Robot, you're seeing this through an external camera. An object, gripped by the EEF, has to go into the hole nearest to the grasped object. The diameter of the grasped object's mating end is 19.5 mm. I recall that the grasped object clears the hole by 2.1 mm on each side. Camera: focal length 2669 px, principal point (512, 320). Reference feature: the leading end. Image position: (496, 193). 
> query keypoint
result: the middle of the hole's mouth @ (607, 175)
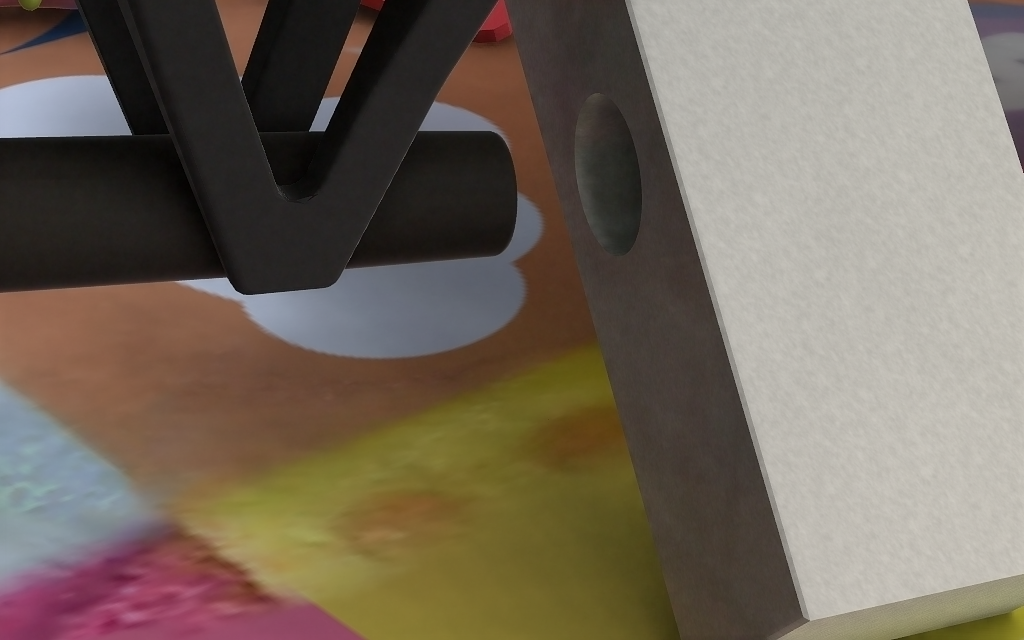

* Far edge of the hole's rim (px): (576, 179)
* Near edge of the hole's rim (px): (639, 170)
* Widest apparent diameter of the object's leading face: 126 px
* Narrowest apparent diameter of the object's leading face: 46 px
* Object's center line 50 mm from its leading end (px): (153, 208)
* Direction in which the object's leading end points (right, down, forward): [0.93, -0.06, 0.37]
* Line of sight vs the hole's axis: 67°
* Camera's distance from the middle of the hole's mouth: 38.7 cm
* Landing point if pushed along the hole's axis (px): (606, 176)
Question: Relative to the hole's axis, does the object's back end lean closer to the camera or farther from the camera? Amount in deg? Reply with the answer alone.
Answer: Closer, 1°
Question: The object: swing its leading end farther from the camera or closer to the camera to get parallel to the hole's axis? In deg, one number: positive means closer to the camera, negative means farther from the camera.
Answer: 1
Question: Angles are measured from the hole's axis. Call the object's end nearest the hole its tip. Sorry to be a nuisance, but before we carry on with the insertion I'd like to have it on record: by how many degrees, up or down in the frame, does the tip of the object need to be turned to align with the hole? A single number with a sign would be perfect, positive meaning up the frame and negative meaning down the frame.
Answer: +6°
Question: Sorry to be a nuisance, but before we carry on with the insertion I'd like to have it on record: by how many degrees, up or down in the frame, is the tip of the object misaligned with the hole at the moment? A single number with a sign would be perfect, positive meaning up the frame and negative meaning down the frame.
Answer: -6°
